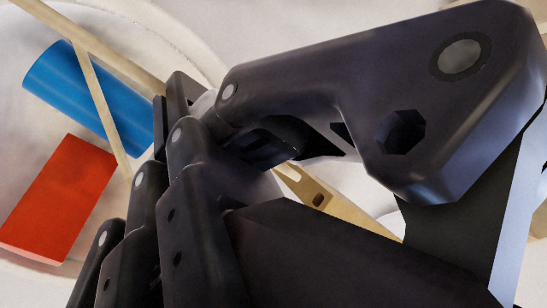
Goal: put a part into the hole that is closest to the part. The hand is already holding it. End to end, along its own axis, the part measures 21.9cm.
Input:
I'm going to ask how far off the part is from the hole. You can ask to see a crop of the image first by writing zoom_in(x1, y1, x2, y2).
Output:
zoom_in(260, 140, 360, 240)
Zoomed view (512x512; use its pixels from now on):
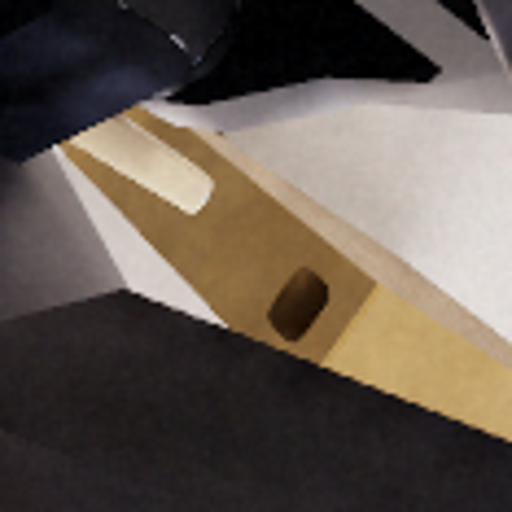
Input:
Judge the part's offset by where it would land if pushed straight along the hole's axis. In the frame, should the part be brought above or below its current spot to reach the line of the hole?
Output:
Below
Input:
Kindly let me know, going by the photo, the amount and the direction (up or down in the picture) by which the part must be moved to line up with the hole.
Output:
Down, 4 mm
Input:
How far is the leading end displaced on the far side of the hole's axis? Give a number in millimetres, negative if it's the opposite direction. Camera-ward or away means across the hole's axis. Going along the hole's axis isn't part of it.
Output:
-2
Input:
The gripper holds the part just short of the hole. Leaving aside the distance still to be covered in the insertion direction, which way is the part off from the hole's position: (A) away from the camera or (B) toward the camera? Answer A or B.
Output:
B
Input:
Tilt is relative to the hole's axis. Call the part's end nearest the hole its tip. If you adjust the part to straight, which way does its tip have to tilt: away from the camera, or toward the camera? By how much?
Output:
Toward the camera, 8.2 degrees
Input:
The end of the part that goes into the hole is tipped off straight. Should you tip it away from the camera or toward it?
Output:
toward
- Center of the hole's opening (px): (298, 304)
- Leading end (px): (192, 189)
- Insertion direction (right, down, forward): [0.77, 0.51, 0.39]
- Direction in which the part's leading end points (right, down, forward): [0.71, 0.47, 0.51]
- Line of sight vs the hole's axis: 56.9°
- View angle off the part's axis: 53.5°
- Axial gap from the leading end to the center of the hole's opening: 17 mm
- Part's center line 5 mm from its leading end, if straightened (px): (149, 161)
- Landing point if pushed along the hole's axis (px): (332, 280)
